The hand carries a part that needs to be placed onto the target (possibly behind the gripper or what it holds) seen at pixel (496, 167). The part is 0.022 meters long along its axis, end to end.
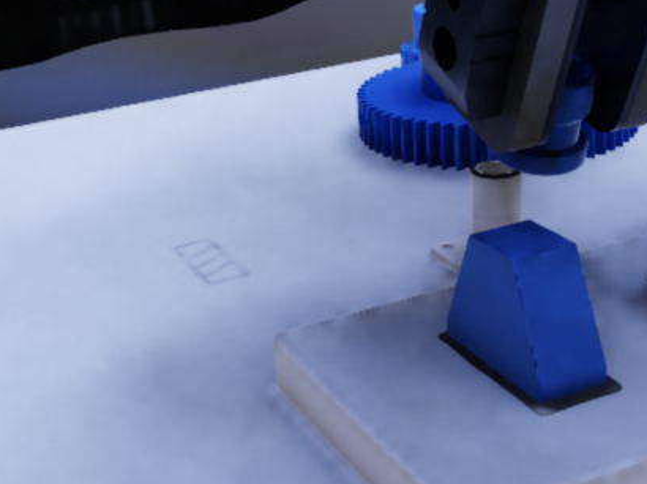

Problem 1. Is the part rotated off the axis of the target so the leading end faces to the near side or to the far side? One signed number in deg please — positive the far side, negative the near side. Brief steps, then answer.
Leading end at [537, 154]
10 mm back along its center line: [546, 98]
If it were straight, that would be at [536, 93]
The difference has a component of 3.3 px to the near side
At about 1.79 px/mm, that's 3.3 / 1.79 = 1.8 mm
Its top leans asin(1.8 / 10) = 10° that way, so its leading end points to the far side
Answer: 10
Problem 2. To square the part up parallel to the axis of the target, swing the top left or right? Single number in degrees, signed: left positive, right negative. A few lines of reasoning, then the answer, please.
Leading end at [537, 154]
10 mm back along its center line: [546, 98]
If it were straight, that would be at [536, 93]
The difference has a component of 9.0 px right
At about 6.65 px/mm, that's 9.0 / 6.65 = 1.4 mm
Its top leans asin(1.4 / 10) = 8° that way, so its leading end points left
Answer: 8
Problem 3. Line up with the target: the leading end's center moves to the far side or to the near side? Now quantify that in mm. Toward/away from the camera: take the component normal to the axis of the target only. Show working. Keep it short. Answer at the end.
Leading end at [537, 154], target at [496, 167]
Gap along the axis ≈ 4.1 mm
Pushed straight on, it lands at [537, 178]
Its miss has a component of 12.2 px to the near side
Scale that way ≈ 2.06 px/mm
Offset = 12.2 / 2.06 = 5.9 mm
Answer: 5.9 mm to the far side
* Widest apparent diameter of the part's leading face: 95 px
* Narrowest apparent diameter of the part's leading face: 45 px
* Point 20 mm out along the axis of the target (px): [494, 49]
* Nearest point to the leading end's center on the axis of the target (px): [496, 143]
